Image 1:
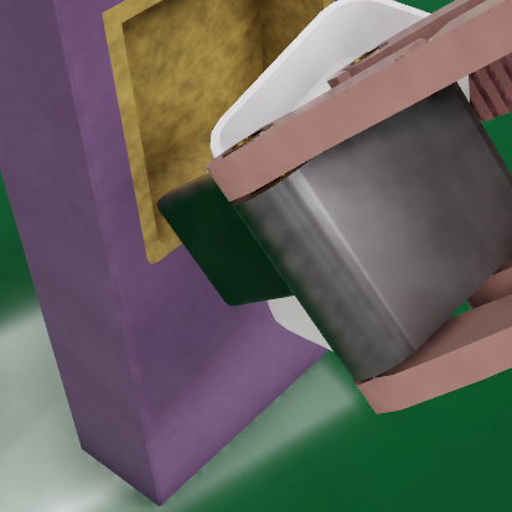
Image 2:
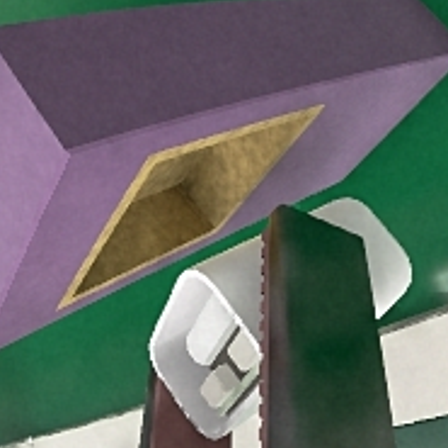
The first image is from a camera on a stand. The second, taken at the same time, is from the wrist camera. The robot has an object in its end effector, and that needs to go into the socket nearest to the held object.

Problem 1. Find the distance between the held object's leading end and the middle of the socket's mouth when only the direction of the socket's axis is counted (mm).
17.7
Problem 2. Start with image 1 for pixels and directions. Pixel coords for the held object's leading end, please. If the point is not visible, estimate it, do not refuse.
(297,158)
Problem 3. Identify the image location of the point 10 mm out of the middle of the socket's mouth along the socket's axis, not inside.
(280,106)
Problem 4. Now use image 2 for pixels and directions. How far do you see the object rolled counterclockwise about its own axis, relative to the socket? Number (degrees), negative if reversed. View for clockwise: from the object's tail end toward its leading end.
9.9
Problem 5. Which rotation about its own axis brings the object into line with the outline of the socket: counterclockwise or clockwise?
Clockwise
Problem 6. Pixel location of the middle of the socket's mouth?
(191,204)
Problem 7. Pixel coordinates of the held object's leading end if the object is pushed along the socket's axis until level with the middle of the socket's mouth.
(197,209)
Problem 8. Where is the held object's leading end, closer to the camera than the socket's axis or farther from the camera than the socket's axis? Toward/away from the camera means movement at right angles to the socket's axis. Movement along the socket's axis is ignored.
Farther
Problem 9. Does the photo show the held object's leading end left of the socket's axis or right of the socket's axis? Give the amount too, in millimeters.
0.2 mm right
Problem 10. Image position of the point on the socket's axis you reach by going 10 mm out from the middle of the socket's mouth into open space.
(218,239)
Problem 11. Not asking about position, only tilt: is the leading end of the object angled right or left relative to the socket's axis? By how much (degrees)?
0.0 degrees
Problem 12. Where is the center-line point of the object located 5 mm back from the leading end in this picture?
(256,286)
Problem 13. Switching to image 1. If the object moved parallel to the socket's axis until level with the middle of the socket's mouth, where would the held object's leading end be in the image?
(223,115)
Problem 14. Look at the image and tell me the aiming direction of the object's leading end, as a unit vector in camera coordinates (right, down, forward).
[-0.87, -0.39, 0.31]
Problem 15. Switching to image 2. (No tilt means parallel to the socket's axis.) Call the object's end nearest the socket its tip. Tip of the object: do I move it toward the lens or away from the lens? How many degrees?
Toward the lens, 6.9°
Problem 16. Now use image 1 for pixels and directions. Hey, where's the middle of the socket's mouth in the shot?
(239,82)
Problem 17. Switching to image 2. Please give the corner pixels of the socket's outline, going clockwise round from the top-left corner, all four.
(155,163), (313,112), (214,230), (71,298)
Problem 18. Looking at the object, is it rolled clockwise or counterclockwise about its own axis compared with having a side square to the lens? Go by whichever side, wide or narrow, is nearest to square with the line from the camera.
Clockwise
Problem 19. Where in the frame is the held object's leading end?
(243,269)
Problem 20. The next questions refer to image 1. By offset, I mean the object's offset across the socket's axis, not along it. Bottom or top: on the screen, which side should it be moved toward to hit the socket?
top
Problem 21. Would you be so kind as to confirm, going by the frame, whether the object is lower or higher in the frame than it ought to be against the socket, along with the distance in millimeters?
Lower, 6.7 mm
